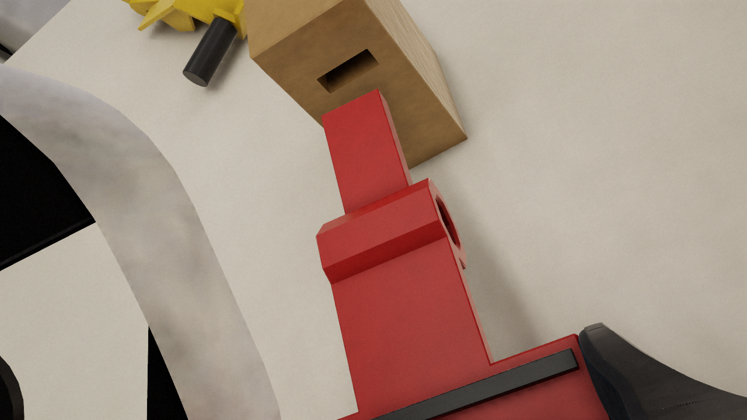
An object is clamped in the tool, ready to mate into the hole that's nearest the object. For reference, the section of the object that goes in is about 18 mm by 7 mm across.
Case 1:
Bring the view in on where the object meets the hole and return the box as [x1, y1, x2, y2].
[170, 0, 580, 410]
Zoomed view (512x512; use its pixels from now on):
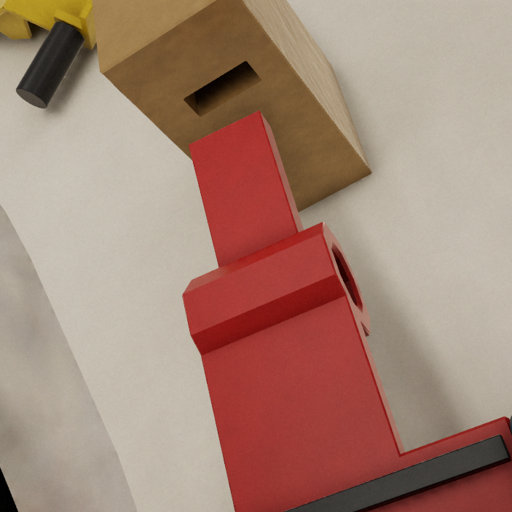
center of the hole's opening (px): (222, 89)
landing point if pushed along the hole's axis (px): (213, 69)
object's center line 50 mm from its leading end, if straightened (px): (272, 315)
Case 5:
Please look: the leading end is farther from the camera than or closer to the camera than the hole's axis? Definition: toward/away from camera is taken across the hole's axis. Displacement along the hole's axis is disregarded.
closer
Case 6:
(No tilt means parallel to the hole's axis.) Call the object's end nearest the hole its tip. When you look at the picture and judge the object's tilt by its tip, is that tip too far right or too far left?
The tip is too far left.
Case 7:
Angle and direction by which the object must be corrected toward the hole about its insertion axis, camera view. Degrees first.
6° counterclockwise
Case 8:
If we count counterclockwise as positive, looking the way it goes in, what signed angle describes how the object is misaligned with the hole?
-6°
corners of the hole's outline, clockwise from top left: (182, 99), (246, 60), (262, 80), (200, 117)
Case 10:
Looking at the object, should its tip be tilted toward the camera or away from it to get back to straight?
away
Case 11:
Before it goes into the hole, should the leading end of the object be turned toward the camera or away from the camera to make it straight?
away
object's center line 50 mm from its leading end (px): (283, 325)
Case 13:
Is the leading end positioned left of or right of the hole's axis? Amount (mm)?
left, 1 mm
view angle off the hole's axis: 41 degrees
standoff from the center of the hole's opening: 23 mm
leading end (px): (229, 135)
